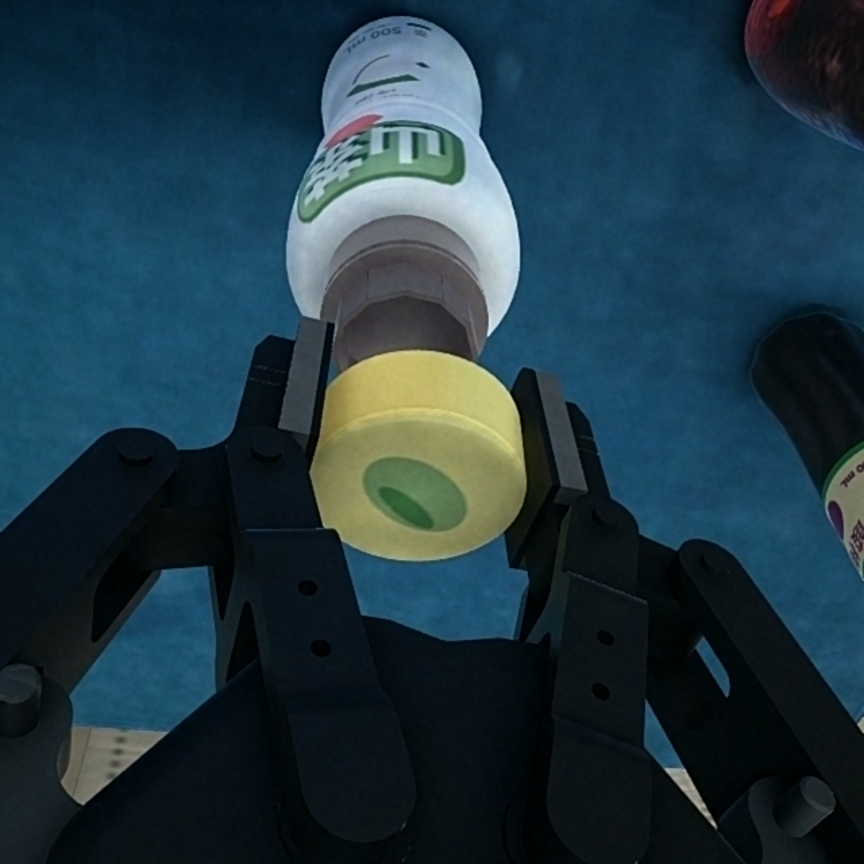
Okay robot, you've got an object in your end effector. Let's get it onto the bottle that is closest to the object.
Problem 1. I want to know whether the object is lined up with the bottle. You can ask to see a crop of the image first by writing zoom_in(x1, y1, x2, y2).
zoom_in(200, 190, 590, 580)
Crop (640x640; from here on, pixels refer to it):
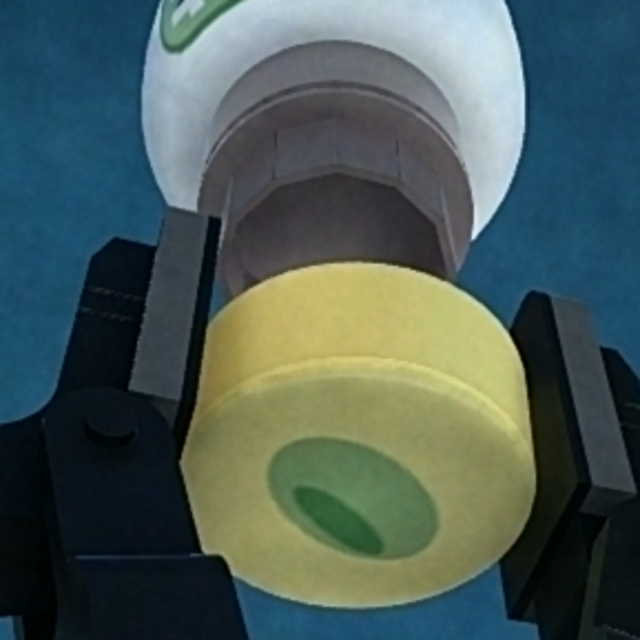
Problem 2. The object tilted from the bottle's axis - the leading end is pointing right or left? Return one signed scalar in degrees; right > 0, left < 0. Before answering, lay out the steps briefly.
Leading end at [356, 388]
10 mm back along its center line: [355, 449]
If it were straight, that would be at [357, 440]
The difference has a component of 2.6 px left
At about 8.79 px/mm, that's 2.6 / 8.79 = 0.3 mm
Its back end leans asin(0.3 / 10) = 2° that way, so its leading end points right
So: 2
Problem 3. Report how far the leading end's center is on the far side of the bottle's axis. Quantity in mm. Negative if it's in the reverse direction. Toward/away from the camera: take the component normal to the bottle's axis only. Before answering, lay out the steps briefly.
Leading end at [356, 388], bottle at [335, 272]
Gap along the axis ≈ 36.7 mm
Pushed straight on, it lands at [351, 235]
Its miss has a component of 37.2 px to the near side
Scale that way ≈ 6.14 px/mm
Offset = 37.2 / 6.14 = 6.1 mm
So: -6.1
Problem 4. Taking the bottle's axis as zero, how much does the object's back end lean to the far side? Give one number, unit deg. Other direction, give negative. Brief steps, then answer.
Leading end at [356, 388]
10 mm back along its center line: [355, 449]
If it were straight, that would be at [357, 440]
The difference has a component of 9.4 px to the far side
At about 6.93 px/mm, that's 9.4 / 6.93 = 1.4 mm
Its back end leans asin(1.4 / 10) = 8° that way, so its leading end points to the near side
So: 8
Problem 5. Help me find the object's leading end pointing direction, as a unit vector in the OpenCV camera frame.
[0.00, -0.69, 0.72]
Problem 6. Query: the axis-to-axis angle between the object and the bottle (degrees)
8
